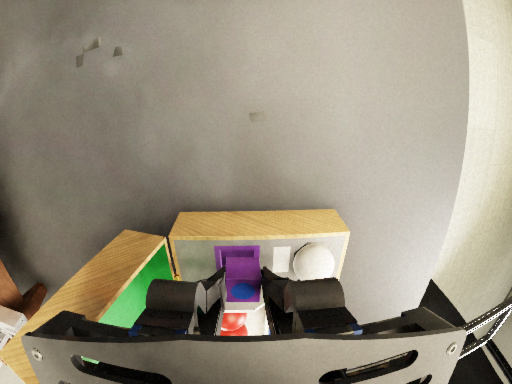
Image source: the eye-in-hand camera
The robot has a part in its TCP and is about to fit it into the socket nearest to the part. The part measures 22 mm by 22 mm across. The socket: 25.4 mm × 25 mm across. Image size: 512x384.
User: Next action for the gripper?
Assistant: Move the part 3.7 mm left and 3.0 mm farther from the camera. Then push it straight in.
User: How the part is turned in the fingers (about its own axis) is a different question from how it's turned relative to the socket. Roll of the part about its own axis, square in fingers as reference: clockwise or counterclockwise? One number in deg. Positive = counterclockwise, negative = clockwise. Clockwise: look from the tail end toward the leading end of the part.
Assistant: -1
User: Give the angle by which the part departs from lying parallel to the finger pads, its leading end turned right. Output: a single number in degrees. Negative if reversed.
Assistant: 0
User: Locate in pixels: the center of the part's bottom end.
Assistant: (242, 268)
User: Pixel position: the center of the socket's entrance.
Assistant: (237, 263)
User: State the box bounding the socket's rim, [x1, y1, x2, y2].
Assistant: [219, 249, 255, 275]
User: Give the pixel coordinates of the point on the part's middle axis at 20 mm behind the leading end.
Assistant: (243, 289)
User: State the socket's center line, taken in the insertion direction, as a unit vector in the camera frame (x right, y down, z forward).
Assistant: [-0.04, -0.39, 0.92]
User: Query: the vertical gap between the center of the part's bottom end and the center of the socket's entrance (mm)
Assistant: 9.6 mm
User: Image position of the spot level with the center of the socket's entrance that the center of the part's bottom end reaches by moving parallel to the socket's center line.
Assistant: (242, 260)
